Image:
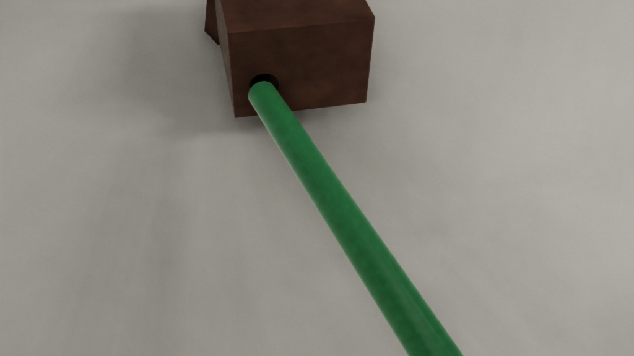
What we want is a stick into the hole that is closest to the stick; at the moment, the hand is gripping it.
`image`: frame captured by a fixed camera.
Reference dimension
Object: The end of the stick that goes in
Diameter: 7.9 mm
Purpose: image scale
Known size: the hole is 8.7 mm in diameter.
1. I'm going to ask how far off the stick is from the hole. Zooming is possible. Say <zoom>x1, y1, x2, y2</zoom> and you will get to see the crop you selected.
<zoom>170, 50, 310, 190</zoom>
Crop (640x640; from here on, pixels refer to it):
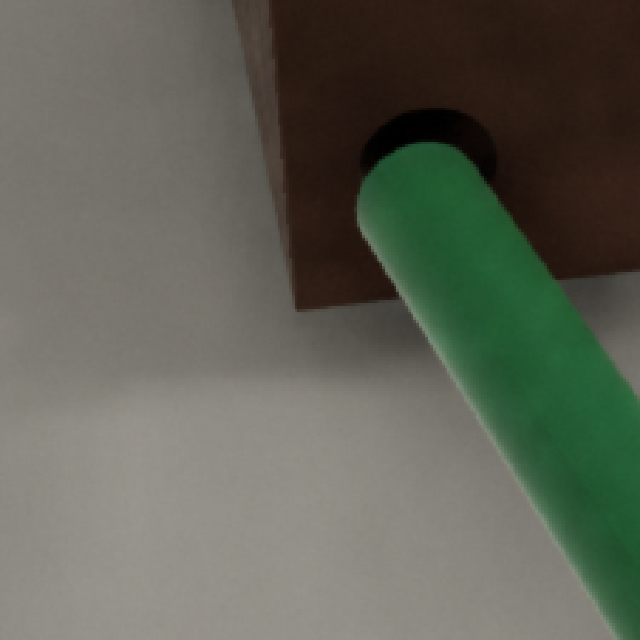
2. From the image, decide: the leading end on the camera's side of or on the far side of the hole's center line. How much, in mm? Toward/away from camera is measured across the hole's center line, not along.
Camera's side, 4 mm
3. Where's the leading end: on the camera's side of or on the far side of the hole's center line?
Camera's side
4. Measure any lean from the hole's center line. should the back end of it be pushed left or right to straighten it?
left
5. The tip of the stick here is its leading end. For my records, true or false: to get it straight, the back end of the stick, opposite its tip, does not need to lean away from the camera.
False
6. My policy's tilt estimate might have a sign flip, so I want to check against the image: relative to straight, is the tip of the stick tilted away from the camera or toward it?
The tip is tilted away from the camera.
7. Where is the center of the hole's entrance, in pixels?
(428, 165)
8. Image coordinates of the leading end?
(418, 200)
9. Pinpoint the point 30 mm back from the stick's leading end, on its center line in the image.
(605, 479)
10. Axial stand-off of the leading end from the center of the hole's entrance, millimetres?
8 mm
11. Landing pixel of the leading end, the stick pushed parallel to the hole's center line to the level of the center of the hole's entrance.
(398, 123)
